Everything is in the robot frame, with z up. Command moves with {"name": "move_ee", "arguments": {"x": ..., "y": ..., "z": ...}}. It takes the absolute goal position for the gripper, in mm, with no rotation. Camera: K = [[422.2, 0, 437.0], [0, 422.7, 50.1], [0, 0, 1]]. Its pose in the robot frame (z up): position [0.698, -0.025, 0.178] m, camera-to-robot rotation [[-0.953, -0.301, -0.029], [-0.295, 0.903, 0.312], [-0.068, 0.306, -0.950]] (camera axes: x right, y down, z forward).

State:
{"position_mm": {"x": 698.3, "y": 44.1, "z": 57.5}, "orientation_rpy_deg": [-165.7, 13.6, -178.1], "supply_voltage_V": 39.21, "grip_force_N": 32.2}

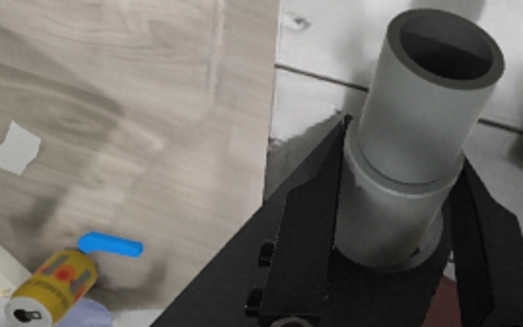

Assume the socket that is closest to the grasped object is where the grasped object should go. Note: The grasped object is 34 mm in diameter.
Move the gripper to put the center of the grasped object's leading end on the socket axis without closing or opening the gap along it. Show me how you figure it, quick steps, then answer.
Now at {"x": 698.3, "y": 44.1, "z": 57.5}
Move by {"x": -3.4, "y": -1.6, "z": -5.2}
x: 698.3 - 3.4 = 694.9
y: 44.1 - 1.6 = 42.5
z: 57.5 - 5.2 = 52.3
Answer: {"name": "move_ee", "arguments": {"x": 694.9, "y": 42.5, "z": 52.3}}
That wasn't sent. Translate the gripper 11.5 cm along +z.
{"name": "move_ee", "arguments": {"x": 698.3, "y": 44.1, "z": 172.5}}
